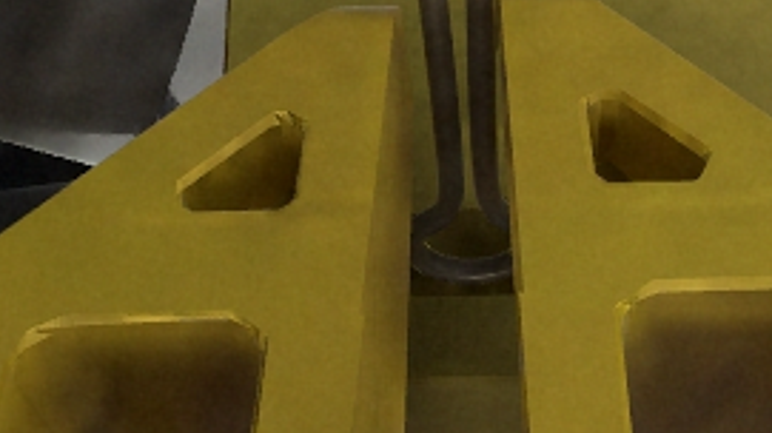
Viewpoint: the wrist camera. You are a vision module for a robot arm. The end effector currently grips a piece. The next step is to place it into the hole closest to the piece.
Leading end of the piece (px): (474, 277)
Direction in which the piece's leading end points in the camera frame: [-0.02, 0.60, 0.80]
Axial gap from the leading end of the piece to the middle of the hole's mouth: 2.8 mm
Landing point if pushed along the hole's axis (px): (475, 295)
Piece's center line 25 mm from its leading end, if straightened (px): (463, 87)
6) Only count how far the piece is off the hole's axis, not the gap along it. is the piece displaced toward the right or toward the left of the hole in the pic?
toward the left
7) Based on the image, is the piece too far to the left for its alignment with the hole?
Yes
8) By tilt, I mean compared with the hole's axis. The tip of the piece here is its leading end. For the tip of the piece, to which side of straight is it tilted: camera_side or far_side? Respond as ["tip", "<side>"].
["tip", "camera_side"]
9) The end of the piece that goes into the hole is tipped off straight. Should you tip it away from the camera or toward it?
away
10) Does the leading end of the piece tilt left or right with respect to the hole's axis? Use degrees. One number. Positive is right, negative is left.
0
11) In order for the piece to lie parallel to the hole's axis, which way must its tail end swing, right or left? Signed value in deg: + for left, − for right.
0
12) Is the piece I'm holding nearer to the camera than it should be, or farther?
It's nearer than it should be.
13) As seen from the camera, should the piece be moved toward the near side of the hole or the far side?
far
